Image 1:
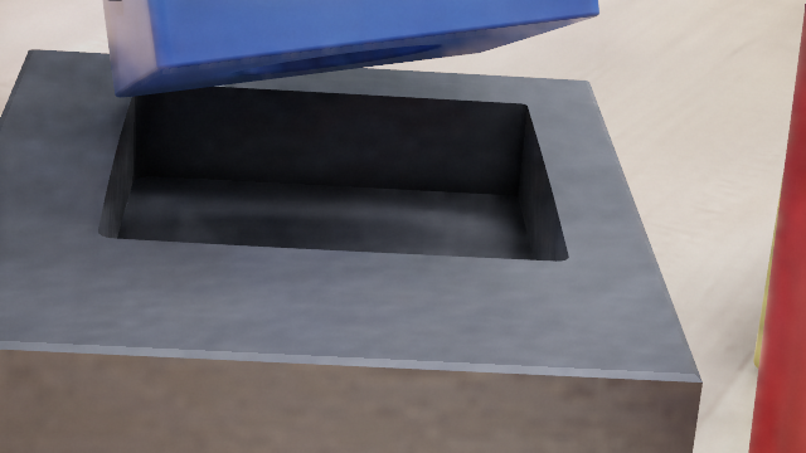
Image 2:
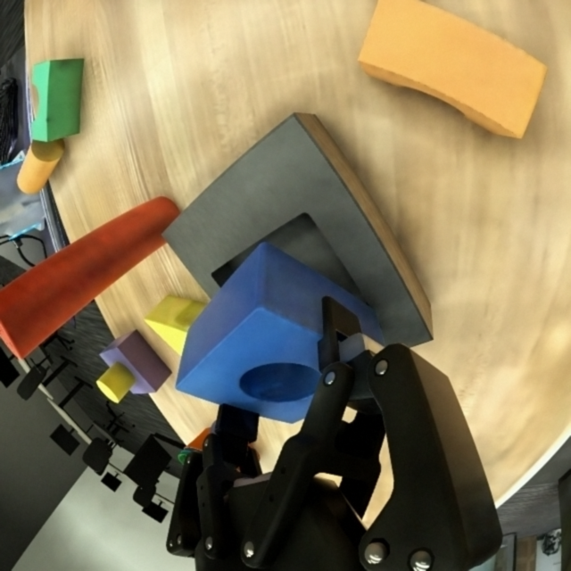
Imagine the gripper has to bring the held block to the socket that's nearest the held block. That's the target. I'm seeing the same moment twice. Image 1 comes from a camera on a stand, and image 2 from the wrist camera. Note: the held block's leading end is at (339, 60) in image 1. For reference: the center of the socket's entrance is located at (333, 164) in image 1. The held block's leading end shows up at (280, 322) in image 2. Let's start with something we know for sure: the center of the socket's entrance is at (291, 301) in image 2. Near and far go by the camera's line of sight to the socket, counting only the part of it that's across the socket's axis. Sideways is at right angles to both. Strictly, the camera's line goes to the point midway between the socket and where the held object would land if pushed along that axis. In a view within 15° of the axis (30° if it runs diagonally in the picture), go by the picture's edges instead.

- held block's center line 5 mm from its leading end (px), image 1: (336, 32)
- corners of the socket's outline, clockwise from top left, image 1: (133, 81), (527, 103), (572, 262), (93, 238)
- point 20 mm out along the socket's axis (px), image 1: (339, 60)
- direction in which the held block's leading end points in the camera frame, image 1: [0.14, 0.99, 0.03]
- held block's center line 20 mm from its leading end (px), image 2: (280, 353)
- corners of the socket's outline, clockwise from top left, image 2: (209, 274), (306, 209), (384, 330), (281, 363)
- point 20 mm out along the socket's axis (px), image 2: (279, 321)
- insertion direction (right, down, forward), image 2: [0.35, -0.50, 0.79]
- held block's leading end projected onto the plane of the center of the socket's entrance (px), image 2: (292, 301)
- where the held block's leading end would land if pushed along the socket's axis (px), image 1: (333, 162)
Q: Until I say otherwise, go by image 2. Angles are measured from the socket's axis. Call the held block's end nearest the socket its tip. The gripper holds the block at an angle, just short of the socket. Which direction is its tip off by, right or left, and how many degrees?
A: Left, 24.0 degrees
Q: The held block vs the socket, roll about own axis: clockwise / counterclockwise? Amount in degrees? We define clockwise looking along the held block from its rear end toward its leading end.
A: 12.1 degrees counterclockwise
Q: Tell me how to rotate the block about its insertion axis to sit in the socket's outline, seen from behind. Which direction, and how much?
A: Clockwise, 12.1 degrees
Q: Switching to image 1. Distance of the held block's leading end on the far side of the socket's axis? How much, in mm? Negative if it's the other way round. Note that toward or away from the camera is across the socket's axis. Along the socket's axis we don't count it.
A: 1
